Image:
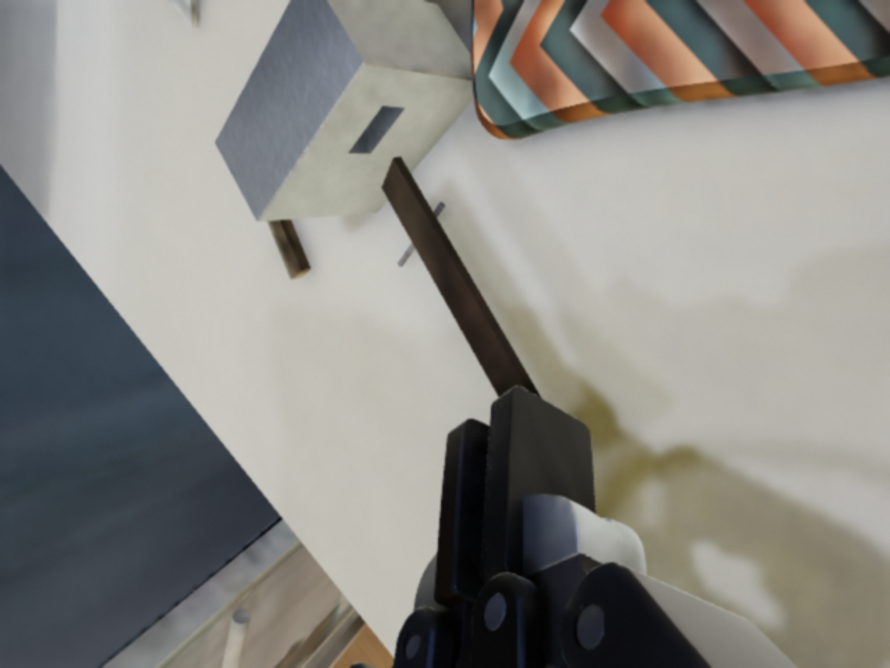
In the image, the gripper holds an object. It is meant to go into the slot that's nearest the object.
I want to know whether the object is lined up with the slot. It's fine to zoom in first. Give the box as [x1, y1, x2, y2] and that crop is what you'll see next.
[260, 80, 500, 320]
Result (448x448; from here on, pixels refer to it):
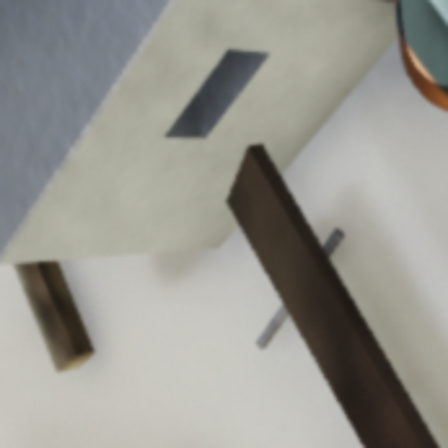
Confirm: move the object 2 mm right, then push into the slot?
Not yet. Twist the object 17.1° clockwise, as seen from its back end. Then make that move, and push it straight in.
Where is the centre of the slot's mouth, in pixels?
(216, 96)
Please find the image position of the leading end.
(242, 171)
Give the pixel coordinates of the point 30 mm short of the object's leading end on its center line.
(355, 366)
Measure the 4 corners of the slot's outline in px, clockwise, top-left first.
(228, 49), (270, 53), (205, 138), (163, 137)
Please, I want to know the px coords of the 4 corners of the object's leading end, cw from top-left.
(247, 146), (262, 143), (237, 194), (223, 198)
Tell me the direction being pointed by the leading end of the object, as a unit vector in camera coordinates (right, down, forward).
[-0.48, -0.85, 0.23]
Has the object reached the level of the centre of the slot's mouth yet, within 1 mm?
no
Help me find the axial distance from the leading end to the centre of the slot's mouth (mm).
11 mm
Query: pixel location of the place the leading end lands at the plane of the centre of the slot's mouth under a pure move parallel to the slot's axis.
(203, 106)
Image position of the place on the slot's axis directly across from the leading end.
(255, 161)
